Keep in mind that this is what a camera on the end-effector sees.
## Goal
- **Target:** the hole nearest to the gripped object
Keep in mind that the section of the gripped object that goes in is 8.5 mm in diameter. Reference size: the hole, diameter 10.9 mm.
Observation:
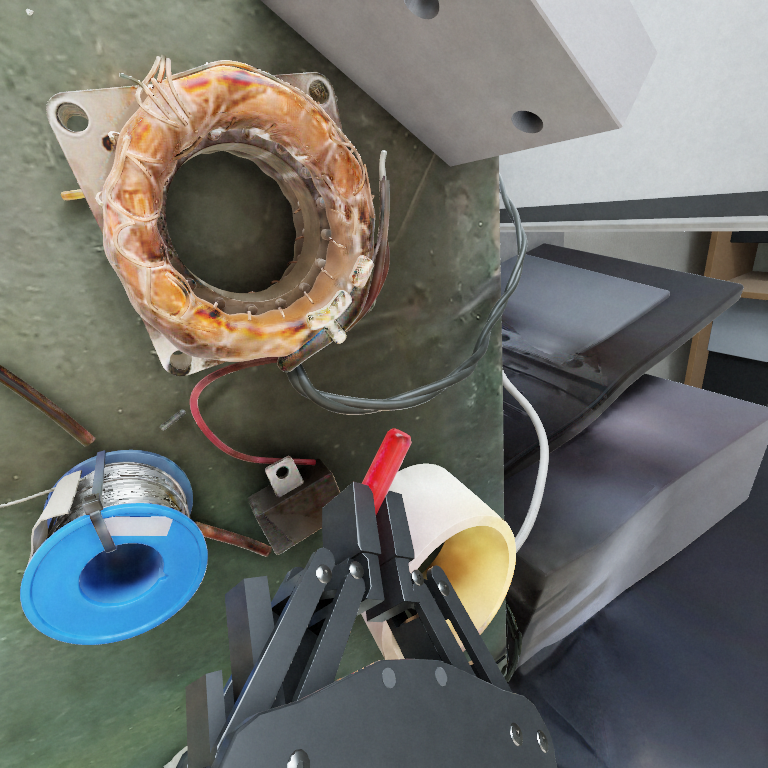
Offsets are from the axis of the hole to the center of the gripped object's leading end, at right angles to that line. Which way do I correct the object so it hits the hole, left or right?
left

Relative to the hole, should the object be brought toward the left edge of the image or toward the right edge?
It should be brought toward the left edge.

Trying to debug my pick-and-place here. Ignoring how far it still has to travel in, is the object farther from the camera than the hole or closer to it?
Closer

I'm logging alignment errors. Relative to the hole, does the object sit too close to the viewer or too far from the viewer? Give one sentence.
It sits too close to the viewer.
